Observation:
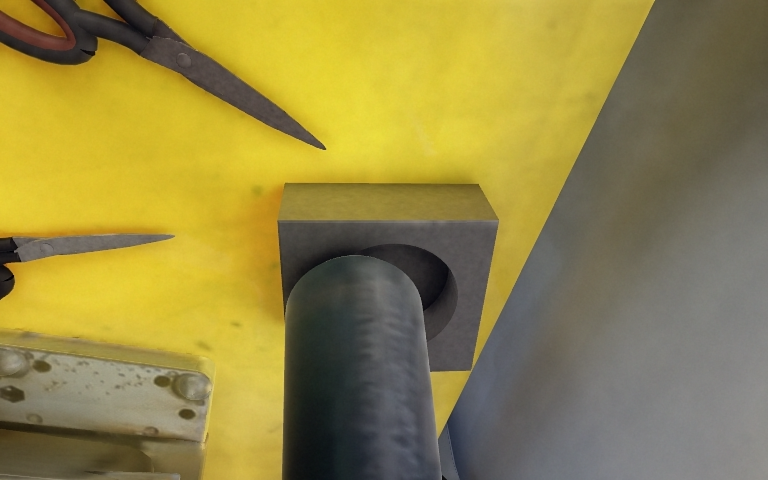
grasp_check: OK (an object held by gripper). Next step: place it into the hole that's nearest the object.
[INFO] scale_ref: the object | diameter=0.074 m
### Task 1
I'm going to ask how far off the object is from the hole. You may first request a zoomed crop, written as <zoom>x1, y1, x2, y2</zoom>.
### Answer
<zoom>120, 40, 560, 480</zoom>
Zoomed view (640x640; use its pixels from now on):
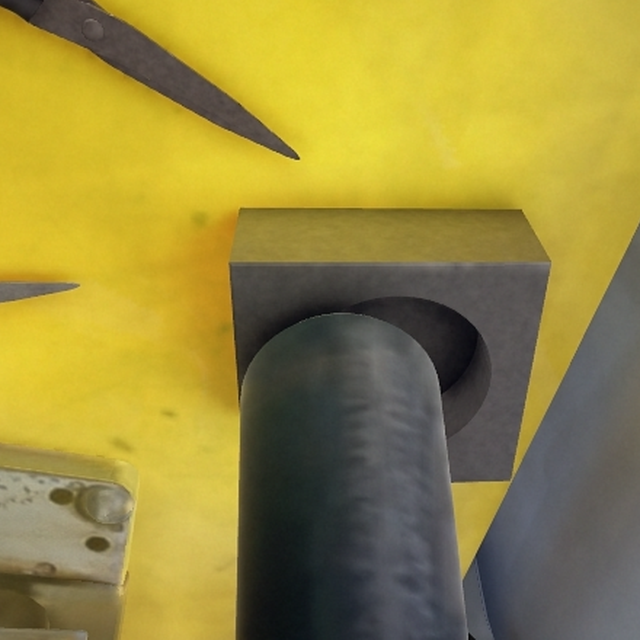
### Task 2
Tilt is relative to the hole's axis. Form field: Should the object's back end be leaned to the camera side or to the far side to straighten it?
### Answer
The back end should be leaned 5° to the far side.
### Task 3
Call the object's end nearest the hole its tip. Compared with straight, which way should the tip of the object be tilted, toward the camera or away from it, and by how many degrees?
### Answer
Toward the camera, 5°
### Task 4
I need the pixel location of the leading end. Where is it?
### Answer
(341, 394)
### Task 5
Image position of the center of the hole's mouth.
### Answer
(392, 381)
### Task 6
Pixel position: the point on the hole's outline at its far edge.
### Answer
(398, 455)
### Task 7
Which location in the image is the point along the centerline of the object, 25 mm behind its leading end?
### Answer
(343, 435)
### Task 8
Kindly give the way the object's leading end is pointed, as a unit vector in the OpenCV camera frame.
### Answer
[-0.08, -0.44, 0.90]
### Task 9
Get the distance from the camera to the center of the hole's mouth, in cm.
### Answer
28.3 cm
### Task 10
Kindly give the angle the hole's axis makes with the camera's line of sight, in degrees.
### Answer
39
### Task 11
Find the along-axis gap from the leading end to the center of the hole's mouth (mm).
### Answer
4.9
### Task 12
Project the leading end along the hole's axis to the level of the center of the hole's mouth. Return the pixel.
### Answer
(340, 386)
